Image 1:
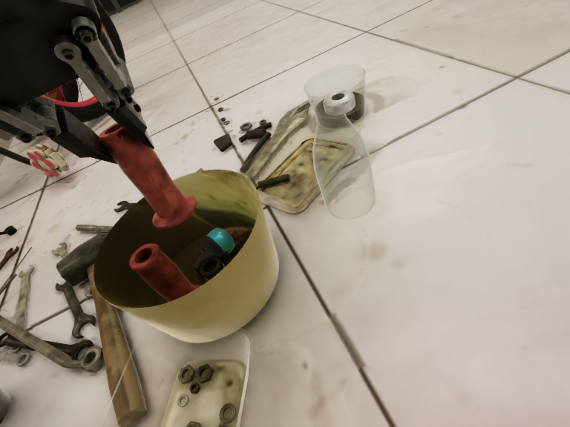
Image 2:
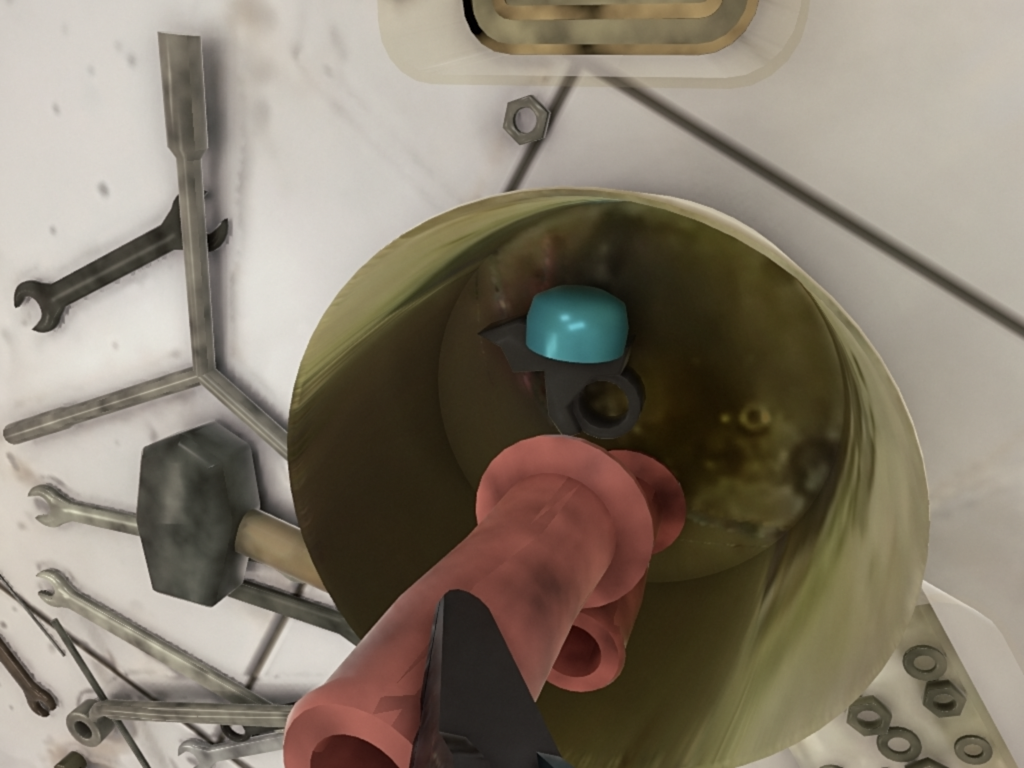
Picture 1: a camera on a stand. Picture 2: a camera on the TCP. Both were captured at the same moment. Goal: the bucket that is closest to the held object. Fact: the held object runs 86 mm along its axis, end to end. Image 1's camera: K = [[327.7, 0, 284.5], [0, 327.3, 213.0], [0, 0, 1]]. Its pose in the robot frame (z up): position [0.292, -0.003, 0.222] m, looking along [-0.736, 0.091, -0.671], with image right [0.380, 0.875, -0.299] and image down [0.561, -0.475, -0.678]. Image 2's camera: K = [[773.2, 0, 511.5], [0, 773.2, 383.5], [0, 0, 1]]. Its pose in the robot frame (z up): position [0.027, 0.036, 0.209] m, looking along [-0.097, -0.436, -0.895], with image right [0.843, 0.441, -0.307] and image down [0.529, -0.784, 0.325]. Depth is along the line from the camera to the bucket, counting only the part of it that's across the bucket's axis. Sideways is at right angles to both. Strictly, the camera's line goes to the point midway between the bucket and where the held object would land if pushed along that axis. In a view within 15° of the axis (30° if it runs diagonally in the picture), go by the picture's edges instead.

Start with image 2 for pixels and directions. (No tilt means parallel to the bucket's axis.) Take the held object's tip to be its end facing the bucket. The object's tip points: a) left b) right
b
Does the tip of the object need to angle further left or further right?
Further left
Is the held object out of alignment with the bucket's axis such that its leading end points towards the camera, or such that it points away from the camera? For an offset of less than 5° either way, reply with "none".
none
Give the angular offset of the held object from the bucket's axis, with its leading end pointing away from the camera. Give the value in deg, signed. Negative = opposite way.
1
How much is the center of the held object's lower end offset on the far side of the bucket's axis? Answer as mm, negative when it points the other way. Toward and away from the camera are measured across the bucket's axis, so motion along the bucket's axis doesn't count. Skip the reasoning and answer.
-7.9
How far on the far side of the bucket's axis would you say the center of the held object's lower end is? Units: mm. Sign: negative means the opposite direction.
-7.9
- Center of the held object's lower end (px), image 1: [175, 212]
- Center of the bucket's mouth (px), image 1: [176, 227]
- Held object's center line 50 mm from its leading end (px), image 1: [143, 167]
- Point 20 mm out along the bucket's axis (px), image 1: [164, 212]
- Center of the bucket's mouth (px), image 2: [568, 518]
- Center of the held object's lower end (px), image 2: [564, 519]
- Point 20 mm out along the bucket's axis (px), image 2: [548, 559]
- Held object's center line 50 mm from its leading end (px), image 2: [474, 638]
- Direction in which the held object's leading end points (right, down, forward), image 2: [0.38, -0.27, 0.88]
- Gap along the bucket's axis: 13.7 mm
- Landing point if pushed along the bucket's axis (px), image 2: [578, 492]
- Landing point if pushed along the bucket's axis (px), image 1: [183, 222]
